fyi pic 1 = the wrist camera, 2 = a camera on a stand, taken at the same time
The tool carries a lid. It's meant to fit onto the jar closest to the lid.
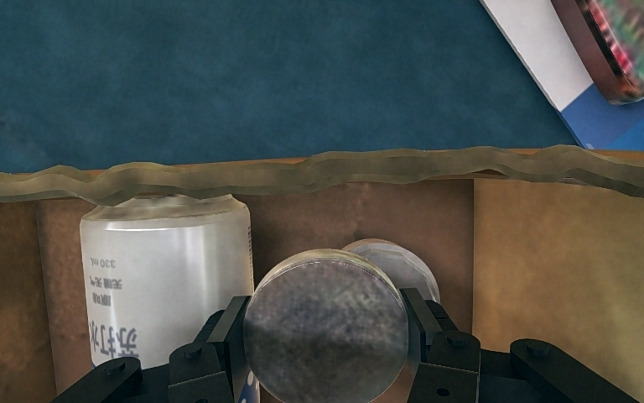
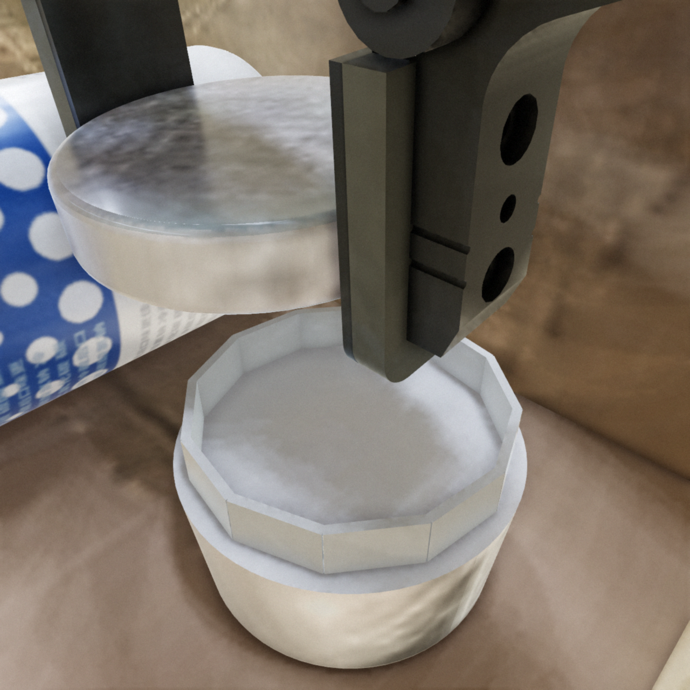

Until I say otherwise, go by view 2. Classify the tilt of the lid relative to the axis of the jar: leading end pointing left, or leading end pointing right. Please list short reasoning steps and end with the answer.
Leading end at (265, 208)
10 mm back along its center line: (256, 144)
If it were straight, that would be at (259, 142)
The difference has a component of 2.8 px left
At about 7.03 px/mm, that's 2.8 / 7.03 = 0.4 mm
Its back end leans asin(0.4 / 10) = 2° that way, so its leading end points right
=> right
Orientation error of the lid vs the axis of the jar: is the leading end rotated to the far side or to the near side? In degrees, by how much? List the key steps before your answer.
If it were straight, the lid would be seen about 67° from end-on
It's seen about 64° from end-on
Its back end leans 67 - 64 = 3° to the near side, so its leading end points to the far side
=> 3 degrees to the far side
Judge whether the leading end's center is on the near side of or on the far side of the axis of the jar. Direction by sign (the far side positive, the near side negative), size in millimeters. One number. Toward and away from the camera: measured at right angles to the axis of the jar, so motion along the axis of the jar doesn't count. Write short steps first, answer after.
View 2: leading end at (265, 208), jar at (350, 394)
View 1: leading end at (325, 323), jar at (380, 311)
Let g be the gap along the axis, d the offset away from view 2's camera, and s the offset to the right in view 2
s ≈ -11.5 mm
In view 2 it looks 28.4 mm out along the axis: 0.76 g + 0.65 d + 0.05 s = 28.4
In view 1 it looks -1.7 mm out along the axis: 0.37 g - 0.79 d - 0.49 s = -1.7
Solving: g = 21.6 mm, d = 19.4 mm
=> 19.4
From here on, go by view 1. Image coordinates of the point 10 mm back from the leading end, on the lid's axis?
(325, 336)
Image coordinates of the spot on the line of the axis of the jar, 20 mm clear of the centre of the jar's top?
(387, 331)
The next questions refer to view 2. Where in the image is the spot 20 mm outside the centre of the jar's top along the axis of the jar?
(350, 277)
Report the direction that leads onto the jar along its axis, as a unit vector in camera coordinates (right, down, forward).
[0.00, 0.81, 0.59]
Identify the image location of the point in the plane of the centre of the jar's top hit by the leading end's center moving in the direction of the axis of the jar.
(275, 324)
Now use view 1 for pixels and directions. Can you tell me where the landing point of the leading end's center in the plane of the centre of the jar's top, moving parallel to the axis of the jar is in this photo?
(326, 302)
